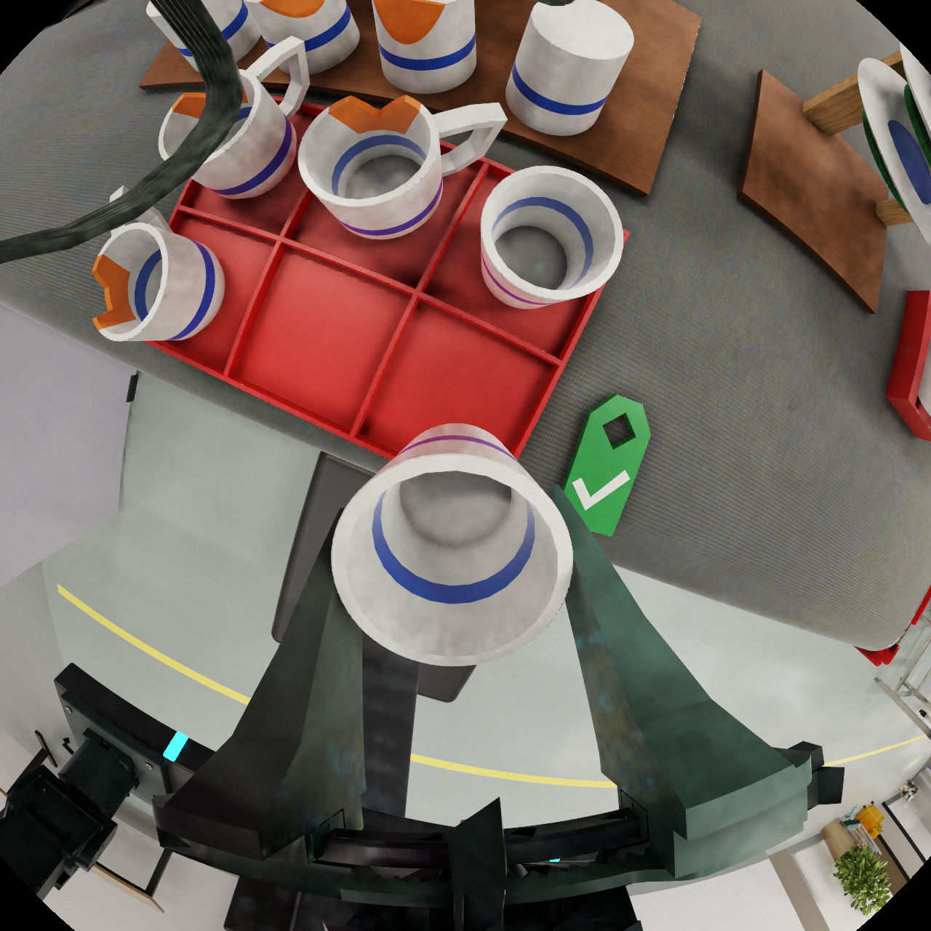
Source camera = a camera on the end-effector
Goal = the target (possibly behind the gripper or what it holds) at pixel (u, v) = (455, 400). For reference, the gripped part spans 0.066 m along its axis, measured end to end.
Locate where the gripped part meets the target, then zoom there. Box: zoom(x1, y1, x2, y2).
zoom(140, 230, 600, 690)
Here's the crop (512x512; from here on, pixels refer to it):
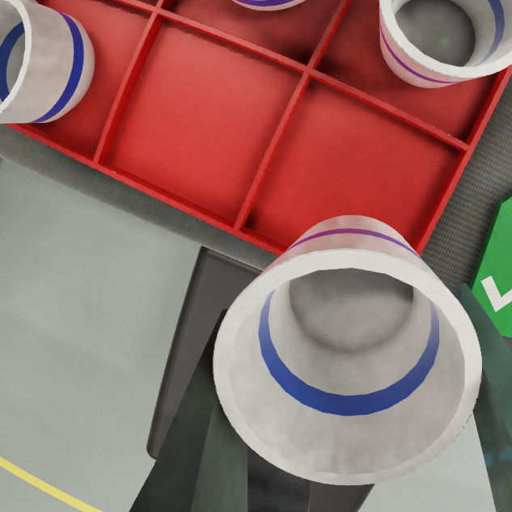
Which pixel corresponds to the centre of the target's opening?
(350, 189)
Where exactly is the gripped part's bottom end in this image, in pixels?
(351, 282)
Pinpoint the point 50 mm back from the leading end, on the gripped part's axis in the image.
(348, 348)
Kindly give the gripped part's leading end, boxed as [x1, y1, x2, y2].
[283, 215, 419, 345]
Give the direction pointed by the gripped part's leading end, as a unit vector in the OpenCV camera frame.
[-0.01, -0.25, 0.97]
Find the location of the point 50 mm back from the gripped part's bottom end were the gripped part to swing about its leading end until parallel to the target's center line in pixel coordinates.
(351, 350)
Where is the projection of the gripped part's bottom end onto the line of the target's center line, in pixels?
(350, 208)
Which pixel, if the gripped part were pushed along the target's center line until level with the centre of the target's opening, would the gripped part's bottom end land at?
(352, 244)
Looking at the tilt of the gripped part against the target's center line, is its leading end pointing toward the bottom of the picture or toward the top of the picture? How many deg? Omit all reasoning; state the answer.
0 deg
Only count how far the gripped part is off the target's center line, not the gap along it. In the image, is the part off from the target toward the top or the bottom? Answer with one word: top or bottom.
bottom
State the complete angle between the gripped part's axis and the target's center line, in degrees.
1 deg
